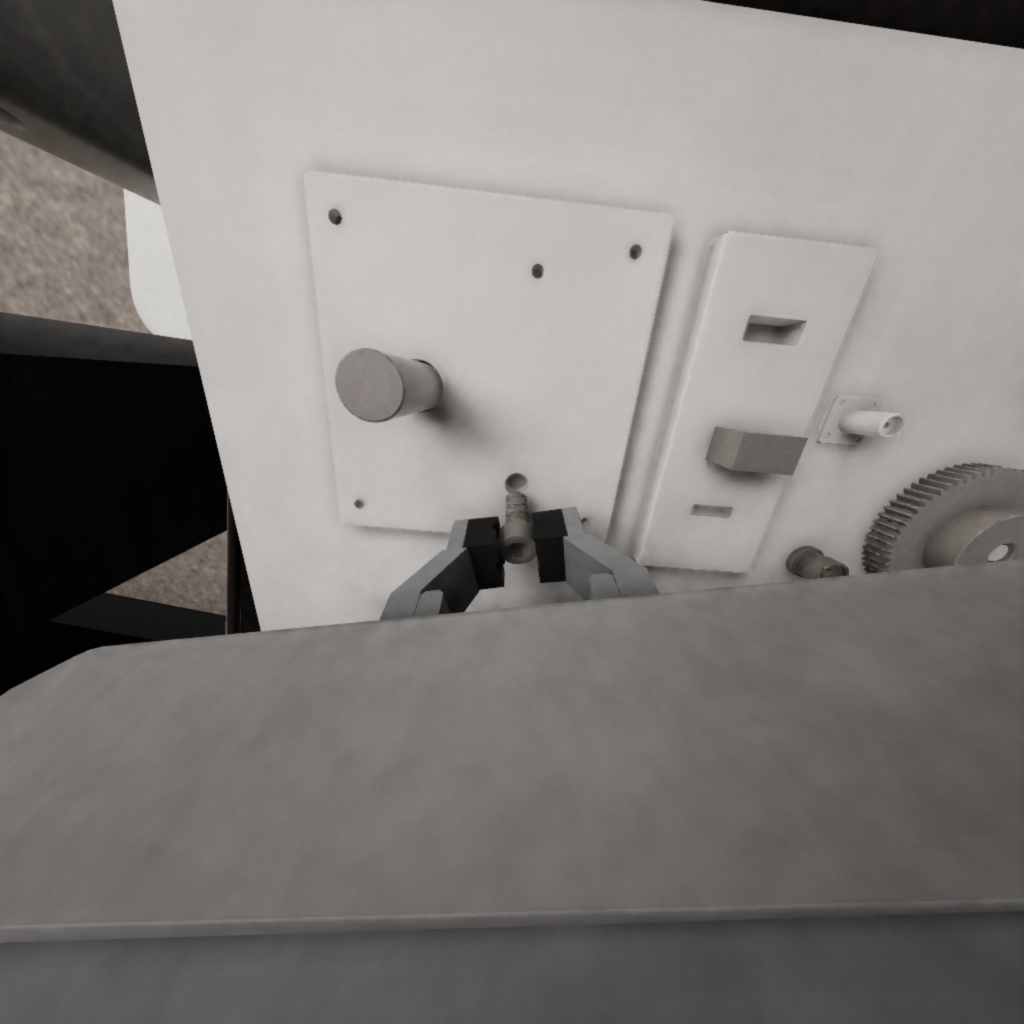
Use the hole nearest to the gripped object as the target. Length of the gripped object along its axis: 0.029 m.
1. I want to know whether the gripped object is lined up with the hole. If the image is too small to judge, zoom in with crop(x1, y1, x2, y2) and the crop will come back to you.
crop(470, 460, 580, 570)
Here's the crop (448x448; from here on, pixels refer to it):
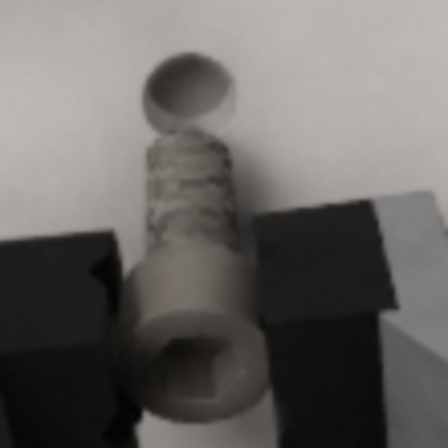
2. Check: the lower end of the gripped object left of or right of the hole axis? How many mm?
left, 0.6 mm
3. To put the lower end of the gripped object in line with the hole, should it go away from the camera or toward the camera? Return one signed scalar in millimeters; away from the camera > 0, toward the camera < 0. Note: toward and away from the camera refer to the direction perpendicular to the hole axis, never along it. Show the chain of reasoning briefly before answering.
Leading end at (188, 160), hole at (190, 100)
Gap along the axis ≈ 2.5 mm
Pushed straight in, it lands at (187, 151)
Its miss has a component of 51.0 px away from the camera
Scale that way ≈ 9.95 px/mm
Offset = 51.0 / 9.95 = 5.1 mm
Final answer: -5.1
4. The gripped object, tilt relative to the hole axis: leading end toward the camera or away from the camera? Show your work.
Leading end at (188, 160)
20 mm back along its center line: (193, 297)
If it were straight, that would be at (193, 240)
The difference has a component of 60.7 px away from the camera
At about 11.21 px/mm, that's 60.7 / 11.21 = 5.4 mm
Its back end leans asin(5.4 / 20) = 16° that way, so its leading end points toward the camera
Final answer: toward
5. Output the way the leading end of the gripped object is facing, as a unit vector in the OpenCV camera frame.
[-0.01, -0.60, 0.80]
